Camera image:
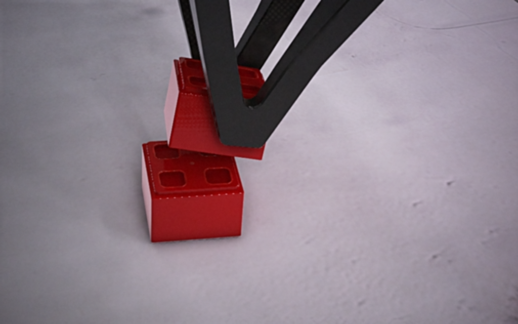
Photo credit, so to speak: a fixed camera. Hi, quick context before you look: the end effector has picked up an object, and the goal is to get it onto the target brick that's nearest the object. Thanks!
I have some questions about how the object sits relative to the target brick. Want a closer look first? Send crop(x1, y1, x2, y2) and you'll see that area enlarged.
crop(150, 60, 350, 260)
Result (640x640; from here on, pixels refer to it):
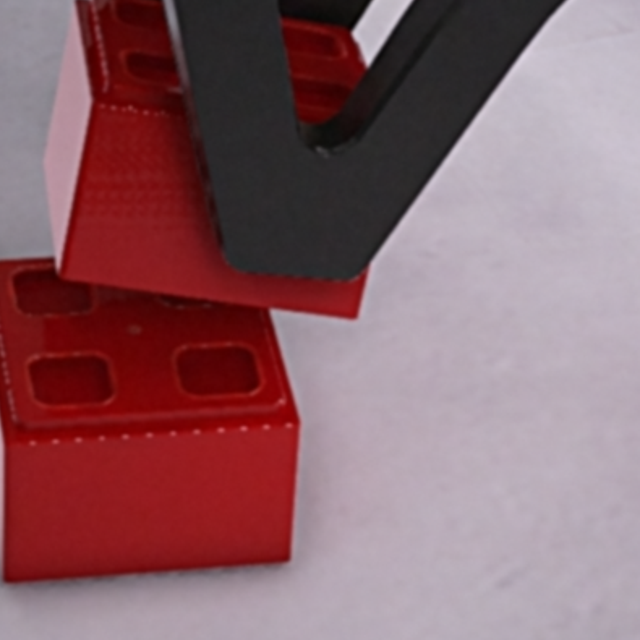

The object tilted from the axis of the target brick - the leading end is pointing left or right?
Left

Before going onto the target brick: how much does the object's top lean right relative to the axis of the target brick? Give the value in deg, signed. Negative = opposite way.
9

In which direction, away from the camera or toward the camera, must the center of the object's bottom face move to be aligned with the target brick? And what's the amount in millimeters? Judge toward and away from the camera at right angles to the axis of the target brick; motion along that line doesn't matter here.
Toward, 2.0 mm

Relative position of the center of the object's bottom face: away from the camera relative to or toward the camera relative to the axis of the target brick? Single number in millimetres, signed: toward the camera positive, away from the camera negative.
-2.0

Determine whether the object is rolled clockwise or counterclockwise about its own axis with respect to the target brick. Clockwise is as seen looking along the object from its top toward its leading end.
Clockwise

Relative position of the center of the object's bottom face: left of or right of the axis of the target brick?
Right

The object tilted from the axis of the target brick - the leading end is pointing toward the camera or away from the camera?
Toward
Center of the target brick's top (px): (134, 329)
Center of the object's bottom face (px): (196, 239)
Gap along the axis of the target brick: 10.6 mm
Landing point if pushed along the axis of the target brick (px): (192, 320)
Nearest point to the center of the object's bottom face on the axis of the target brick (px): (136, 247)
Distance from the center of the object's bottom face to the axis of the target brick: 6.5 mm
